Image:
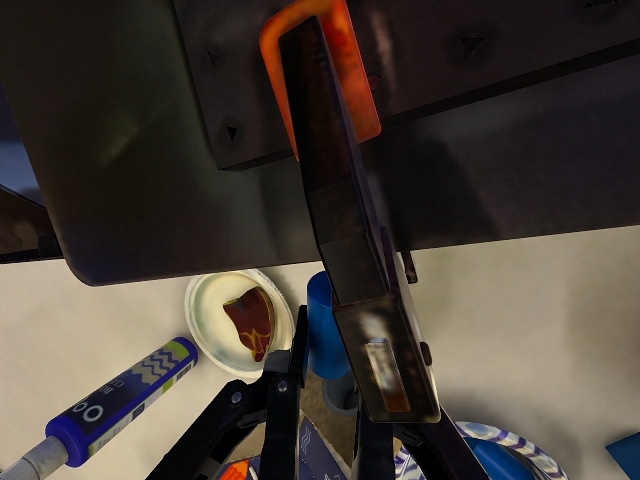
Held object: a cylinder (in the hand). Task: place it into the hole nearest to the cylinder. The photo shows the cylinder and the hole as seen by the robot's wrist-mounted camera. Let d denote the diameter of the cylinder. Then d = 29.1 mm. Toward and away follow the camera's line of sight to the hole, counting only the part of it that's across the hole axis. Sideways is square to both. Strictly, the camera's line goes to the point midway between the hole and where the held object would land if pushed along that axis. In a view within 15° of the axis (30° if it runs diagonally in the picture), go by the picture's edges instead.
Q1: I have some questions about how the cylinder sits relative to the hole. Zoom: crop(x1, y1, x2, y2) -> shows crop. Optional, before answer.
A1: crop(280, 290, 440, 450)
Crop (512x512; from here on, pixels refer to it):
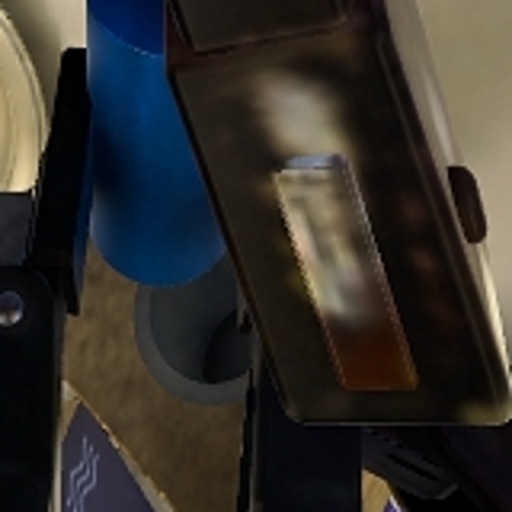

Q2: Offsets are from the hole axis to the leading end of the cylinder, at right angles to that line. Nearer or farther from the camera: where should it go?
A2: nearer

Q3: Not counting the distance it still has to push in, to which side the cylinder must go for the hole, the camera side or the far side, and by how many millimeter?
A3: To the camera side, 1.7 mm.

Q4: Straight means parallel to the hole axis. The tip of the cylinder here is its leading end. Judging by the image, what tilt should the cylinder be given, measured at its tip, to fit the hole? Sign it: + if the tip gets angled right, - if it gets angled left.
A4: 22°

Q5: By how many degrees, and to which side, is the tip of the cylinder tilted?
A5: 22° to the left

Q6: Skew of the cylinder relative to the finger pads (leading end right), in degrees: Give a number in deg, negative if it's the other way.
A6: 0
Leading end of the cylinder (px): (159, 215)
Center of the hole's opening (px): (214, 301)
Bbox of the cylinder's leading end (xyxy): [87, 153, 231, 288]
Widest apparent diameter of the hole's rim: 154 px
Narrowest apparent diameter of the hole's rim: 133 px
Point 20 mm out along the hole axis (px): (182, 257)
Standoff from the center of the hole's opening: 33.2 mm
